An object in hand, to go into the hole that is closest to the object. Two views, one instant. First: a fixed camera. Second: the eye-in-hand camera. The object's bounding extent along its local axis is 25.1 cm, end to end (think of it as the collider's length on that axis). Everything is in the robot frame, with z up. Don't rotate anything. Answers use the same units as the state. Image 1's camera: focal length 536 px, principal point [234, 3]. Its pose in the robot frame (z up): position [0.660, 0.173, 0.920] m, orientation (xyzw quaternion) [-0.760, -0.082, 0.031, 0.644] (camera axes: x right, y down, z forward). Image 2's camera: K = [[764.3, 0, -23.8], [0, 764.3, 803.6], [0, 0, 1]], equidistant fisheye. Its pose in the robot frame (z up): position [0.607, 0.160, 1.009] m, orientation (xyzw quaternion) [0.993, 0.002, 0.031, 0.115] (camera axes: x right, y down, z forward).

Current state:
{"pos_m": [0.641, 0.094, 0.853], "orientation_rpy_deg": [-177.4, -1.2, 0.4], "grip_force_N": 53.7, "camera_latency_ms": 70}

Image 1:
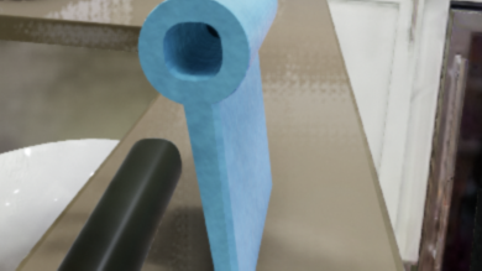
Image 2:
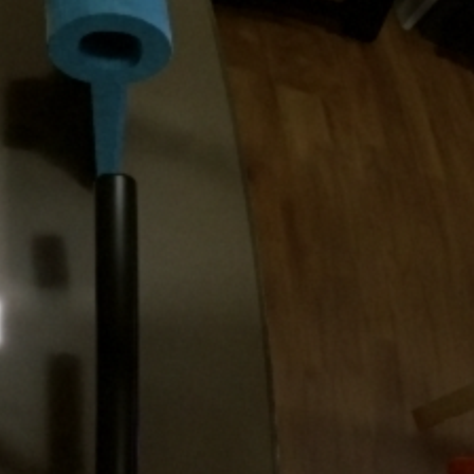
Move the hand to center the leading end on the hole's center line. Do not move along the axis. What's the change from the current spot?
[-0.002, 0.000, 0.010]
